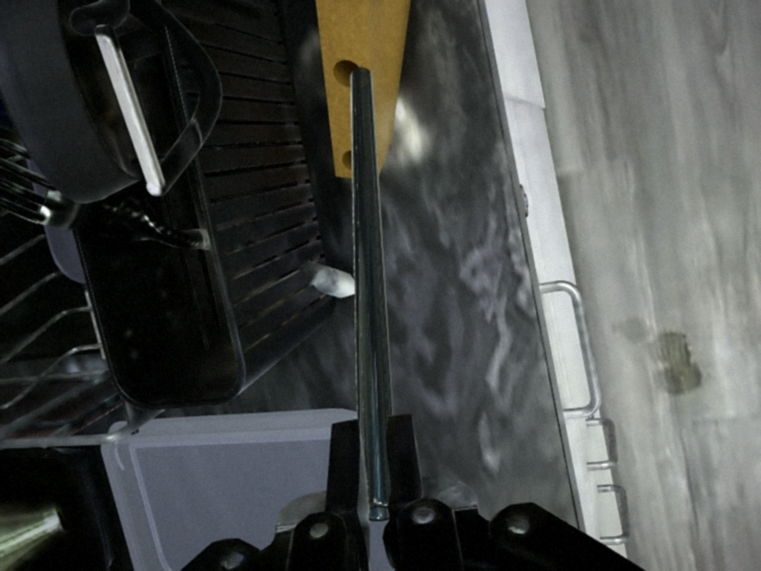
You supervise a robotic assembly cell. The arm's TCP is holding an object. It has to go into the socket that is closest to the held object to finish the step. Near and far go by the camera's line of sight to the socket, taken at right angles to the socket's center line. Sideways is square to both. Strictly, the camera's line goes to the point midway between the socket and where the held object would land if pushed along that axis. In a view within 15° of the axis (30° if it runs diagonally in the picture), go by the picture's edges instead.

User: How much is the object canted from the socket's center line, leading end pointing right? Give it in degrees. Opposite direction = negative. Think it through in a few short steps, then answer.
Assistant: Leading end at (361, 77)
50 mm back along its center line: (363, 139)
If it were straight, that would be at (333, 140)
The difference has a component of 27.0 px right
At about 2.43 px/mm, that's 27.0 / 2.43 = 11.1 mm
Its back end leans asin(11.1 / 50) = 13° that way, so its leading end points left
Final answer: -13
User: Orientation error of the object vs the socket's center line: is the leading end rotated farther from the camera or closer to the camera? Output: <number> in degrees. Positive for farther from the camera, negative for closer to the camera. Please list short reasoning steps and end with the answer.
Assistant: Leading end at (361, 77)
50 mm back along its center line: (363, 139)
If it were straight, that would be at (333, 140)
The difference has a component of 11.6 px closer to the camera
At about 1.91 px/mm, that's 11.6 / 1.91 = 6.1 mm
Its back end leans asin(6.1 / 50) = 7° that way, so its leading end points farther from the camera
Final answer: 7
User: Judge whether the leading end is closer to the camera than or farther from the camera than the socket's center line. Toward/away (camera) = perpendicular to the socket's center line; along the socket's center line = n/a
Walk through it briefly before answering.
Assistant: Leading end at (361, 77), socket at (347, 73)
Gap along the axis ≈ 2.6 mm
Pushed straight in, it lands at (362, 74)
Its miss has a component of 6.5 px closer to the camera
Scale that way ≈ 1.84 px/mm
Offset = 6.5 / 1.84 = 3.5 mm
Final answer: Closer
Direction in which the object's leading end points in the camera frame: [-0.04, -0.73, 0.68]
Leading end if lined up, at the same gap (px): (346, 76)
